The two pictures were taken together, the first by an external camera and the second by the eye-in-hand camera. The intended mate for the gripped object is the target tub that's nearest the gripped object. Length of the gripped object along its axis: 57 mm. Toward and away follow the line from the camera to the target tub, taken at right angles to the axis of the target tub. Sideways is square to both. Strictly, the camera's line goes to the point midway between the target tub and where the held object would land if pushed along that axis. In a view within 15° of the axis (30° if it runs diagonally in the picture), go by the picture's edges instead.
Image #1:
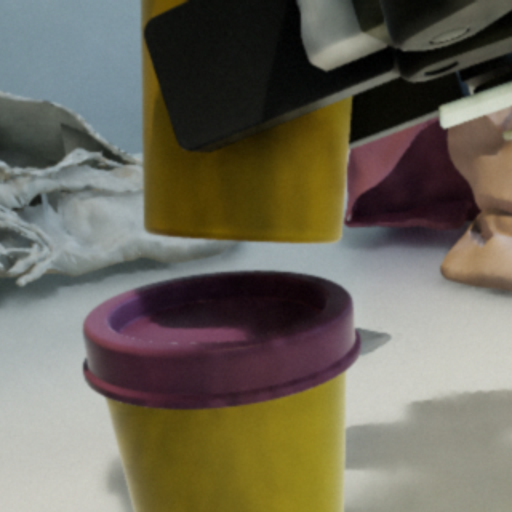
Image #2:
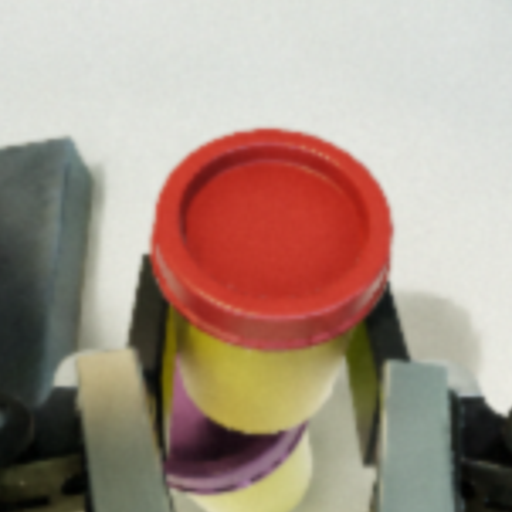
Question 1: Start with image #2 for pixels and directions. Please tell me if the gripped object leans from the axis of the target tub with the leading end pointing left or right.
Left
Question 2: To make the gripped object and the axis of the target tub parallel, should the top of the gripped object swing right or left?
Left
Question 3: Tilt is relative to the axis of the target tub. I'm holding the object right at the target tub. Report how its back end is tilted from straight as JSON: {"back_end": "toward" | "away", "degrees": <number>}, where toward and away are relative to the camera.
{"back_end": "toward", "degrees": 7}
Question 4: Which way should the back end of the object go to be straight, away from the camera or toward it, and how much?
Away from the camera, 7 degrees.
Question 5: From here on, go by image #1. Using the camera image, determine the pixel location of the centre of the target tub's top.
[218, 305]
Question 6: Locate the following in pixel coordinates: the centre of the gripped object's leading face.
[243, 238]
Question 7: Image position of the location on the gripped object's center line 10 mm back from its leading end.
[245, 183]
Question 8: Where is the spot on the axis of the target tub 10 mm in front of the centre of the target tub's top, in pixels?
[212, 249]
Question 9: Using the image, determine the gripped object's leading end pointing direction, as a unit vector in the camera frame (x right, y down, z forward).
[-0.05, 0.99, 0.16]
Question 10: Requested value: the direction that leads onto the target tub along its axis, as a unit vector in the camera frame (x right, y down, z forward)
[0.06, 0.93, 0.37]
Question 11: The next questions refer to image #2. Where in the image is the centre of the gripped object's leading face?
[258, 363]
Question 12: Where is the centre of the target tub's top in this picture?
[205, 387]
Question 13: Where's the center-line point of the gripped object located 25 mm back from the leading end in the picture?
[264, 308]
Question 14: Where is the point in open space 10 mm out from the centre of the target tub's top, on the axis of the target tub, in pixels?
[195, 368]
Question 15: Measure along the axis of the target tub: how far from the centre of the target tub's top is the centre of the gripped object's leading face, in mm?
8.3 mm
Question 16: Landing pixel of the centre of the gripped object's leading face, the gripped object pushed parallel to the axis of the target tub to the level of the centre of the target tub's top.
[264, 379]
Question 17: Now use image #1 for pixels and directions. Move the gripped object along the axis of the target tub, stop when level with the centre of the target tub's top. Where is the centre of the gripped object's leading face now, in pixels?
[248, 282]
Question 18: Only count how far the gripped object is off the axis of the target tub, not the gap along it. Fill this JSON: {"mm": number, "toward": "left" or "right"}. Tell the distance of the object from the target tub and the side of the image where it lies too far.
{"mm": 5.7, "toward": "right"}
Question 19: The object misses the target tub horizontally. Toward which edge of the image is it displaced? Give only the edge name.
right
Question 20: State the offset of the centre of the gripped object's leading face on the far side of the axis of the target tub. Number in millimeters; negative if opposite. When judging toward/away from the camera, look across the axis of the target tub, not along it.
13.3
